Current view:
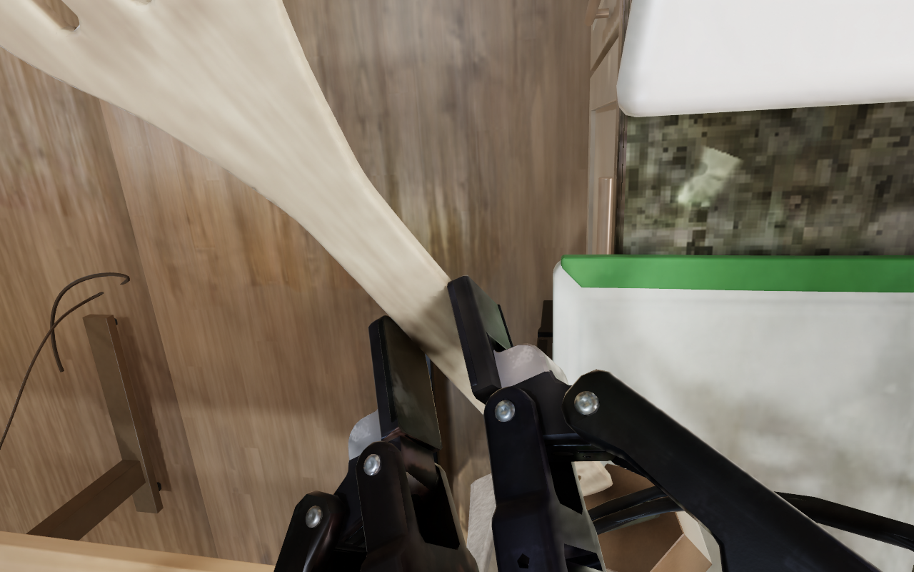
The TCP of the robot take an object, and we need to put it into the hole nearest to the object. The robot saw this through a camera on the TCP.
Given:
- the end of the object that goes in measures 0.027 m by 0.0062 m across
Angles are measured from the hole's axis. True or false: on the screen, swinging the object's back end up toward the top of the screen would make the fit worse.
True

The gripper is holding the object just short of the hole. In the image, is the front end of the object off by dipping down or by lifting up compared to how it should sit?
down

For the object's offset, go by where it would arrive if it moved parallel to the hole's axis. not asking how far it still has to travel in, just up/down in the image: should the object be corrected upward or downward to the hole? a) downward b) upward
a

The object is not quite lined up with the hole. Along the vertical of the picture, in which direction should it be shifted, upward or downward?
Downward

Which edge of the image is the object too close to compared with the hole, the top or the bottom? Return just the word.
top

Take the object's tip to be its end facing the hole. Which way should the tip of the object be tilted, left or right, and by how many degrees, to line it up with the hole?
Right, 3 degrees

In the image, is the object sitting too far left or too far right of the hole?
Left
